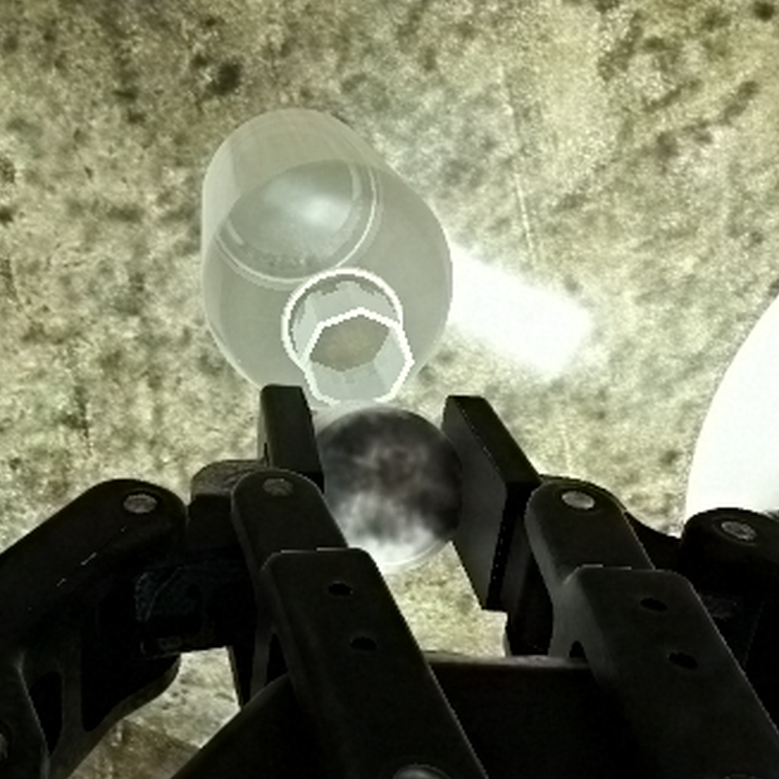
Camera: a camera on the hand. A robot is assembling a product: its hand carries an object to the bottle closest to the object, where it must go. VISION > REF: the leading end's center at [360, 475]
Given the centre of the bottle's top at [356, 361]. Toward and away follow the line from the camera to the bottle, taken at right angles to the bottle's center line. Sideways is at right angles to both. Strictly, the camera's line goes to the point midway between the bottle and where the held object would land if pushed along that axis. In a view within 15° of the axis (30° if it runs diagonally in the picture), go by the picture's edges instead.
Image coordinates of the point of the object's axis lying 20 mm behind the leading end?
[381, 491]
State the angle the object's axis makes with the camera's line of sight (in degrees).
12.4 degrees
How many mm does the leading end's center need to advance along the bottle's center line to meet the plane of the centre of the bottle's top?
22.1 mm
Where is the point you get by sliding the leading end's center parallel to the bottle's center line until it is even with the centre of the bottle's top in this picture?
[345, 425]
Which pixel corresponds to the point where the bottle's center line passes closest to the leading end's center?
[374, 405]
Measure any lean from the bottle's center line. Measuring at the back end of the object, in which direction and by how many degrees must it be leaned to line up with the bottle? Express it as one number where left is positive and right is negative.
+7.9°
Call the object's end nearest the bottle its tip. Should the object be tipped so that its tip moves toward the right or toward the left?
Its tip should move toward the right.
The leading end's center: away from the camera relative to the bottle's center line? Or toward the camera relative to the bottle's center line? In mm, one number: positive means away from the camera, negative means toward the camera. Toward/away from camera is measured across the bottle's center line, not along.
12.8
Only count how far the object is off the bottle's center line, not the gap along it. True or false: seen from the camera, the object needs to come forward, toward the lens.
True
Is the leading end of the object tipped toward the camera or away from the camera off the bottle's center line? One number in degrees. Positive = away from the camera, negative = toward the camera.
19.2
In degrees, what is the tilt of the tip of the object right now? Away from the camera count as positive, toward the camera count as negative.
+19.2°
